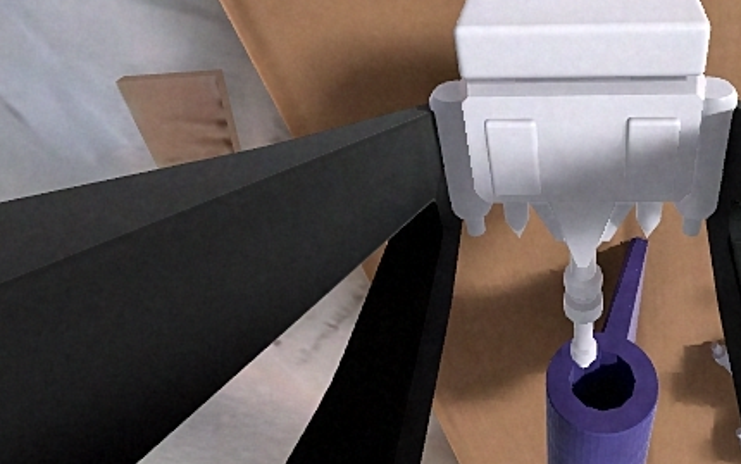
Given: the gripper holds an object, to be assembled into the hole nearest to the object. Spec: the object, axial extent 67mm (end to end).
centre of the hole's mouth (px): (602, 379)
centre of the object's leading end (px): (583, 362)
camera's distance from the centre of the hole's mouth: 11.1 cm
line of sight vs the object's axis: 34°
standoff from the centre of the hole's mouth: 4.3 mm
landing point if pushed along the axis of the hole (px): (583, 376)
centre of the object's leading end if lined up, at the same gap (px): (603, 365)
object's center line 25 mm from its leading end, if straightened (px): (588, 263)
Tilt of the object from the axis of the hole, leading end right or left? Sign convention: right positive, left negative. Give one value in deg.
2
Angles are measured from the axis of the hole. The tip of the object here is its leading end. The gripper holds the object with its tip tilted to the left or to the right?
The tip is tilted to the right.
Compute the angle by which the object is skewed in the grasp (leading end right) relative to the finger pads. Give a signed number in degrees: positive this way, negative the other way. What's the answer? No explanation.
0
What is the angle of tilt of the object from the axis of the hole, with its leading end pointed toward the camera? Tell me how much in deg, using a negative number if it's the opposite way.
0
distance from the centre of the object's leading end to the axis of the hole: 3.4 mm
